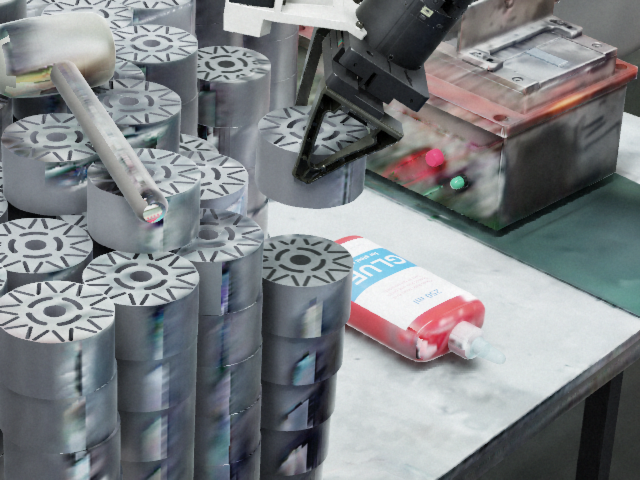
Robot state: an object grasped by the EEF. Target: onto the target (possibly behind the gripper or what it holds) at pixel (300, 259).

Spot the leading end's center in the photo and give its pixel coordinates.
(309, 182)

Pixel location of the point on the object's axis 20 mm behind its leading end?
(311, 156)

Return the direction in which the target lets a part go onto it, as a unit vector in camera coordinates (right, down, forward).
[-0.05, 0.87, 0.48]

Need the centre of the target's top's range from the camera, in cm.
150.8 cm

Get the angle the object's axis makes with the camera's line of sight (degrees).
63 degrees

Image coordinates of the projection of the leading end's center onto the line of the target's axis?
(304, 183)

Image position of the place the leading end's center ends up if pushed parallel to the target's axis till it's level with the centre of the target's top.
(305, 259)
